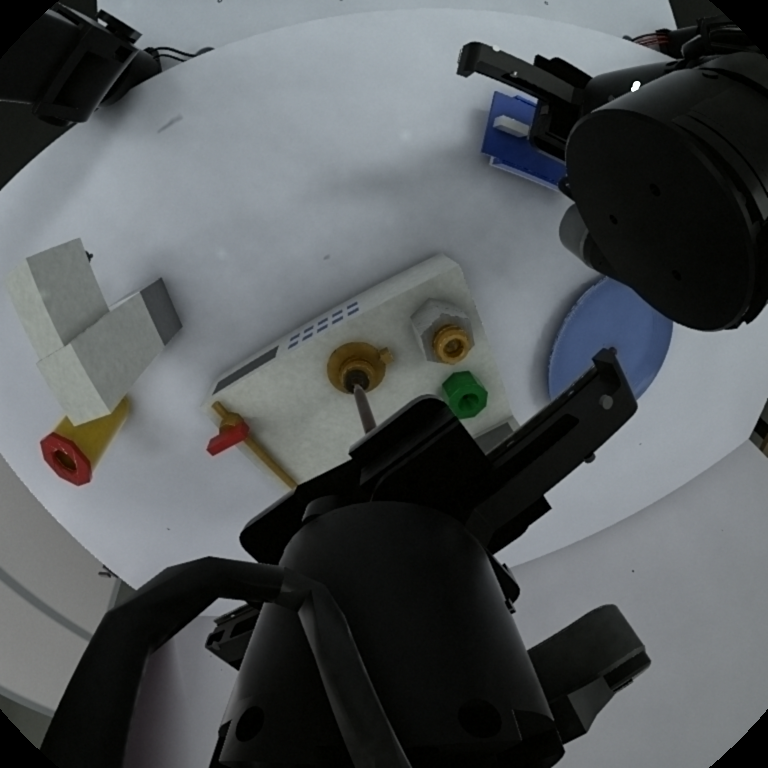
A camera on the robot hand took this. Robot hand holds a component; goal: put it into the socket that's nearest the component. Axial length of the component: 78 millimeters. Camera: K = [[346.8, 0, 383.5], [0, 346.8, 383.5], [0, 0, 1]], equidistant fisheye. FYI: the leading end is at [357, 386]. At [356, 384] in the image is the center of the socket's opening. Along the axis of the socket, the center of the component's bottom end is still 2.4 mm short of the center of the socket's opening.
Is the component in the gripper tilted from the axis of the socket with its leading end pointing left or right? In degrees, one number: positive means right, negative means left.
-4.7

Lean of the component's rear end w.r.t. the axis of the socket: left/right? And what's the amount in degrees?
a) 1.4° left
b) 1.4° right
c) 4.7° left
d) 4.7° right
d

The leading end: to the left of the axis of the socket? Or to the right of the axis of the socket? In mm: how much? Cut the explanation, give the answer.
0.0 mm

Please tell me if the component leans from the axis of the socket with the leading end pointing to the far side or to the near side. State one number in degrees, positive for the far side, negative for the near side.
5.2

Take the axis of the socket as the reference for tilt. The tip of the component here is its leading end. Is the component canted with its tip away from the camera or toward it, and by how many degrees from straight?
Tip away from the camera, 5.2°

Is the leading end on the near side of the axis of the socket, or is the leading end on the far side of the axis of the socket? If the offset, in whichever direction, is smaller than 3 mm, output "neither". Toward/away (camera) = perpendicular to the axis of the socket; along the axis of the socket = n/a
neither
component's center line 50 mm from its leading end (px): [369, 425]
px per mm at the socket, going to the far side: 1.2
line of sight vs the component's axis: 27.6°
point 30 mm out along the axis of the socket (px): [360, 409]
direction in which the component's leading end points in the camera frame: [-0.21, -0.44, 0.88]
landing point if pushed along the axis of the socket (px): [356, 384]
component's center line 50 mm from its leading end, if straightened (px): [363, 433]
